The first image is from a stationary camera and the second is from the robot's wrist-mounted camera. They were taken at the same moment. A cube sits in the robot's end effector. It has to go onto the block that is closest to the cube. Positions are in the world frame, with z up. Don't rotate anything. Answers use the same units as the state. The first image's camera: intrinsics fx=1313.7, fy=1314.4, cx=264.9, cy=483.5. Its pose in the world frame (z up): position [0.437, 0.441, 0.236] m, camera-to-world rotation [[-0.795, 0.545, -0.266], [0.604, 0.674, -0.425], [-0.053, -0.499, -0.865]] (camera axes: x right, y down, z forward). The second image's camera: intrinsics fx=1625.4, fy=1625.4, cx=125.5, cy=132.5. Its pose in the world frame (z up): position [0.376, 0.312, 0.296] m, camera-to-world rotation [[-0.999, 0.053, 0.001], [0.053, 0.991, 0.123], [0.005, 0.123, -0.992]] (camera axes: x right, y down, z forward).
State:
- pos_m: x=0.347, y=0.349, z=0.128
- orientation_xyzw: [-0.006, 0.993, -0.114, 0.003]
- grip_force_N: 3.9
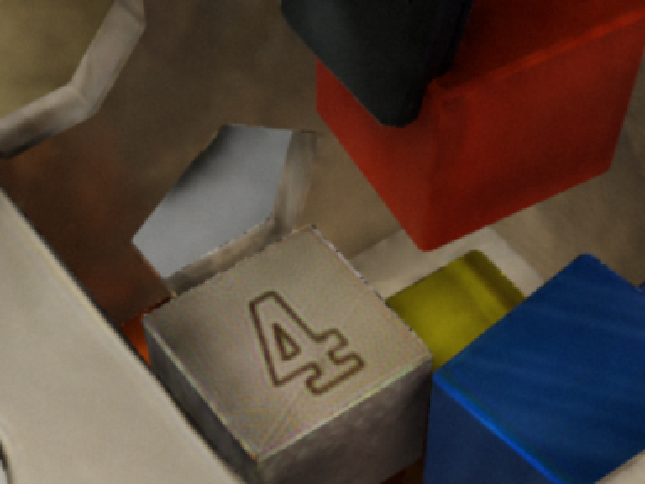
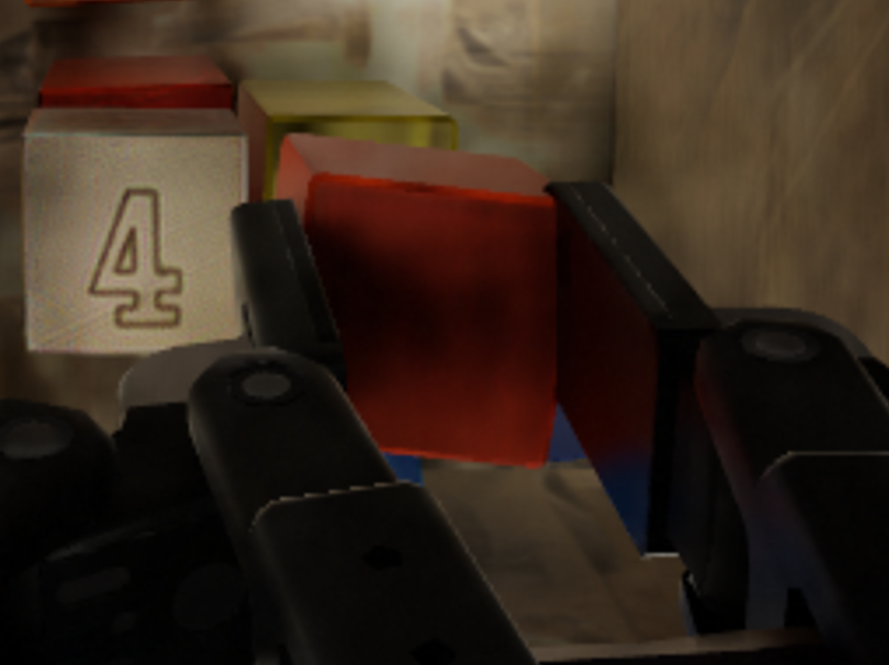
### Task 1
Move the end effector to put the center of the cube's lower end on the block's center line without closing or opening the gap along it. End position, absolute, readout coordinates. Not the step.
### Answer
x=0.344, y=0.351, z=0.128
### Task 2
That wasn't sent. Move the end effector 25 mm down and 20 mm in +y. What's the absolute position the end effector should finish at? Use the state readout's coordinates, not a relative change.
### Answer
x=0.347, y=0.369, z=0.103
